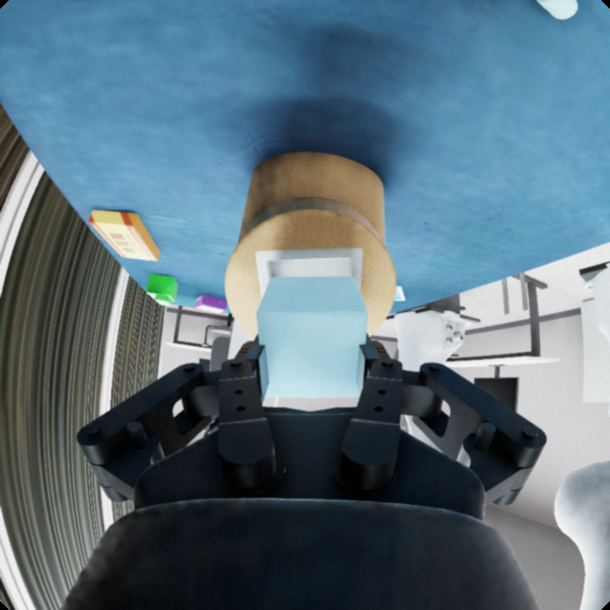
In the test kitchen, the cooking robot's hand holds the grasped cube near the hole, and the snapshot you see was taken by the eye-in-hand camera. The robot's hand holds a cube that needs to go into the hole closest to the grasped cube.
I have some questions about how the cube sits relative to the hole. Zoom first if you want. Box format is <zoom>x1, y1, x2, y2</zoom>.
<zoom>180, 210, 410, 440</zoom>
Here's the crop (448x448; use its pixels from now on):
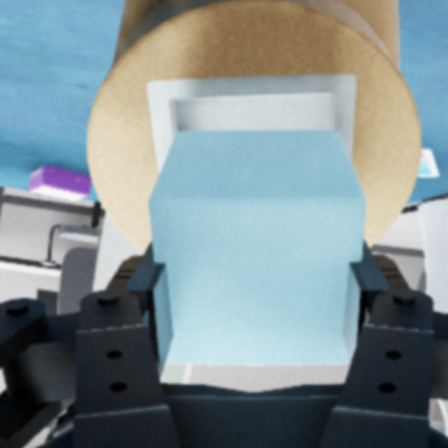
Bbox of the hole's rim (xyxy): [168, 92, 335, 230]
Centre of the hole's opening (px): (254, 166)
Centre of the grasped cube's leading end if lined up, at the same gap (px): (255, 180)
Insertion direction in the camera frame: [0.01, -0.56, 0.83]
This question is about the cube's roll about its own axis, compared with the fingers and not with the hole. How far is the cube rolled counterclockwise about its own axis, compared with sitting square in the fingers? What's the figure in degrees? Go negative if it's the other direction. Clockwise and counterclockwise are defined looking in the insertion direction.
-0.2
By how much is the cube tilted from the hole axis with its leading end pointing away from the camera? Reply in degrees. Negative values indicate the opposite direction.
10.2
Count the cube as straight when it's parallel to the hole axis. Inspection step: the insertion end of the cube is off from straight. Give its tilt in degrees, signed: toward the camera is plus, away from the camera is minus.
-10.2°
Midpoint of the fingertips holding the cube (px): (258, 278)
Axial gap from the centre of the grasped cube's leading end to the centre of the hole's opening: 8.1 mm
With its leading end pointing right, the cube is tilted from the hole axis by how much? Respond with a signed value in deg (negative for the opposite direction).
0.7
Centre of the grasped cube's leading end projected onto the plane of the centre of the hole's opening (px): (257, 188)
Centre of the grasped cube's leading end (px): (258, 203)
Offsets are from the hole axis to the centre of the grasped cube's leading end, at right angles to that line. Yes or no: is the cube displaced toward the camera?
No
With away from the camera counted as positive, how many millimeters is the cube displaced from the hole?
8.9 mm
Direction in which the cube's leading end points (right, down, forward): [0.02, -0.40, 0.91]
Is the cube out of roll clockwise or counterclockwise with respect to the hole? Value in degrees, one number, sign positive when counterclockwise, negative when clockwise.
-1.4
